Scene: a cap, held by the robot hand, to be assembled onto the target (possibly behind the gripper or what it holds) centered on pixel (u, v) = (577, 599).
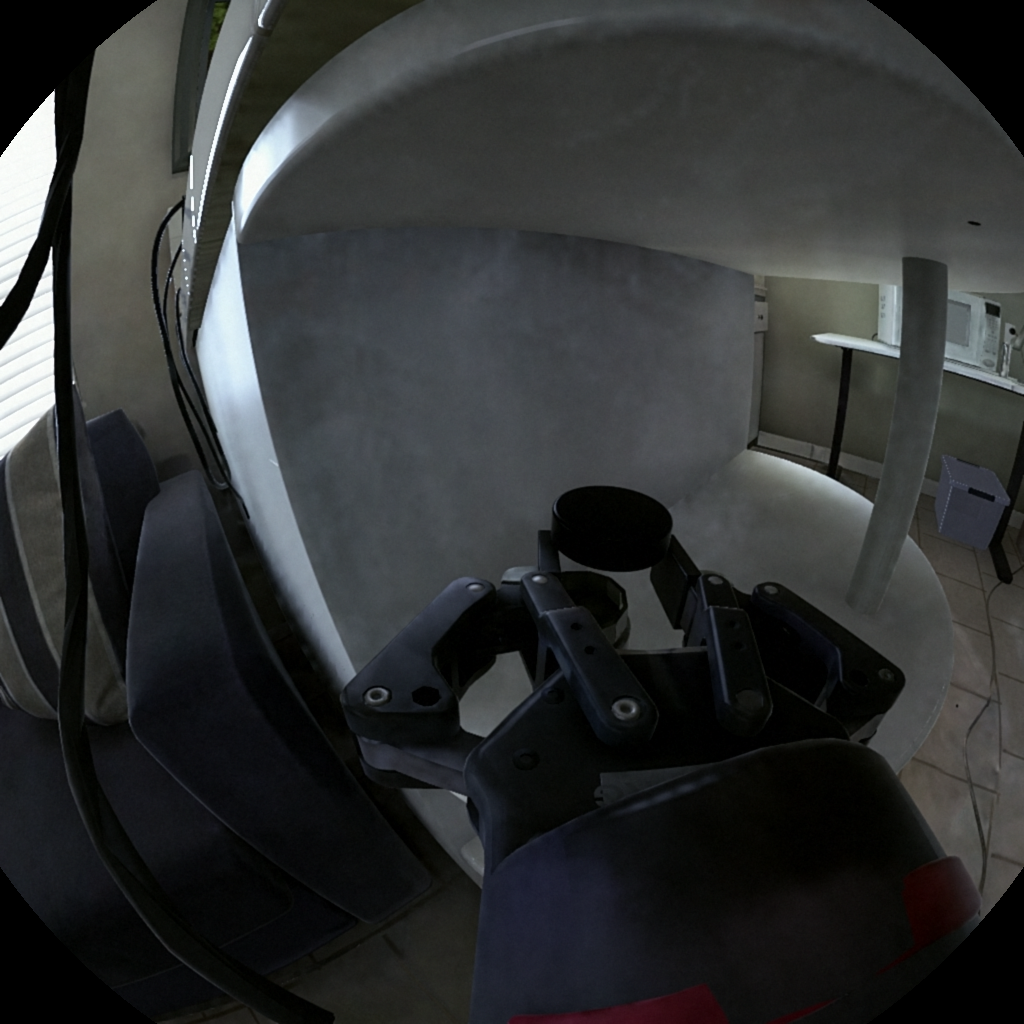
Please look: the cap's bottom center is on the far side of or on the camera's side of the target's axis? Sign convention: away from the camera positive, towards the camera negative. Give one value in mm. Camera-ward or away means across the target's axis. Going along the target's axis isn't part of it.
13
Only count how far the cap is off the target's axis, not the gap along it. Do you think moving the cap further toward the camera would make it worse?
No
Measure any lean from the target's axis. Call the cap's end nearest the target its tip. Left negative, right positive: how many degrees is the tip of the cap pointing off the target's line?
-6°
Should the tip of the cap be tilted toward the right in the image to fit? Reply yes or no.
yes
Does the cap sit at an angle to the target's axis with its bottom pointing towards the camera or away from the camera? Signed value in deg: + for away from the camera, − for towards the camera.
0
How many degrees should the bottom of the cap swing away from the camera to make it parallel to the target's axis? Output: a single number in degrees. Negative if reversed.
0
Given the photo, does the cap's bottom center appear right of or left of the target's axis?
Right
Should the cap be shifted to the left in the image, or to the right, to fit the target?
It should be shifted to the left.
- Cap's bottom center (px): [609, 537]
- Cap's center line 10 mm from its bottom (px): [613, 514]
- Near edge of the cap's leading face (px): [611, 572]
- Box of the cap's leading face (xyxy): [550, 510, 667, 573]
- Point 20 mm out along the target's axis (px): [576, 556]
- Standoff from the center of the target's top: 20 mm
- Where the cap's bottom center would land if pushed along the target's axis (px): [608, 580]
